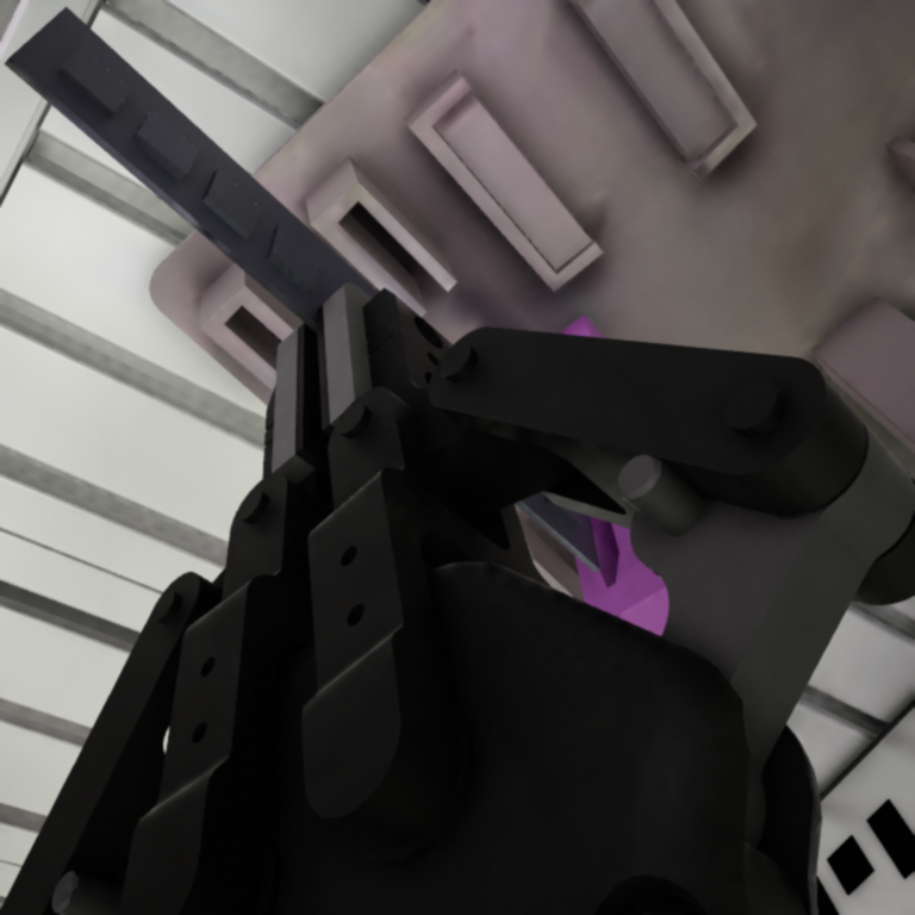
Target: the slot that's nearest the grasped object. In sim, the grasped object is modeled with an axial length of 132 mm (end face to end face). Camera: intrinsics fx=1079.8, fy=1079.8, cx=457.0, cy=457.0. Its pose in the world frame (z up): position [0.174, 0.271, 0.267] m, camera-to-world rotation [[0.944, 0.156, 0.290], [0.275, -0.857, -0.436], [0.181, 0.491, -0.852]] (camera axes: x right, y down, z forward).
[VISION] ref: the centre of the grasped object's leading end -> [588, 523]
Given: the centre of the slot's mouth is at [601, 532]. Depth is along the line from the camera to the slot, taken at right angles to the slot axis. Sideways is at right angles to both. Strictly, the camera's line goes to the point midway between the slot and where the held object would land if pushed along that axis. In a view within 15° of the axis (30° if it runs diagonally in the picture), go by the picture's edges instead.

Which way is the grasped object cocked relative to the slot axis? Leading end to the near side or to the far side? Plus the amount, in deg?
near side, 2°
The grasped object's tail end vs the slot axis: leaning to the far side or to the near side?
far side
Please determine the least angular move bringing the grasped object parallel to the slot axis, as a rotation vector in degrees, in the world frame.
[1, 2, -3]
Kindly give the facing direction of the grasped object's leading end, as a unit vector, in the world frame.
[0.86, -0.51, 0.03]
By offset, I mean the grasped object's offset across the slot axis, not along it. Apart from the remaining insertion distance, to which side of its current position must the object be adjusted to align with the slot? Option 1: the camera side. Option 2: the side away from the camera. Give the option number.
2
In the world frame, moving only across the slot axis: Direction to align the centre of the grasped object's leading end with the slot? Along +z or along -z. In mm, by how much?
-z, 1.7 mm
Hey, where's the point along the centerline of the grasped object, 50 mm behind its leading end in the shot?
[419, 371]
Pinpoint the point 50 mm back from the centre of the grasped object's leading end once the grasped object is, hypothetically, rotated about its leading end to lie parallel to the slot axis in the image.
[432, 365]
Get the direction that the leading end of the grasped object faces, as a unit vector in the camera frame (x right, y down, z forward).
[0.68, 0.59, 0.44]
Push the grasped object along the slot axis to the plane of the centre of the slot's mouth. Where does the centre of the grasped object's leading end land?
[602, 537]
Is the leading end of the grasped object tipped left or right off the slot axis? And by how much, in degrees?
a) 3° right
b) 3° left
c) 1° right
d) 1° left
a
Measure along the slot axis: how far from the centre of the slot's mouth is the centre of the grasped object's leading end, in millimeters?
5.1 mm
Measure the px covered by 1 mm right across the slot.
4.8
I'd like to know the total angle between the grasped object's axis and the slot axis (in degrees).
4°
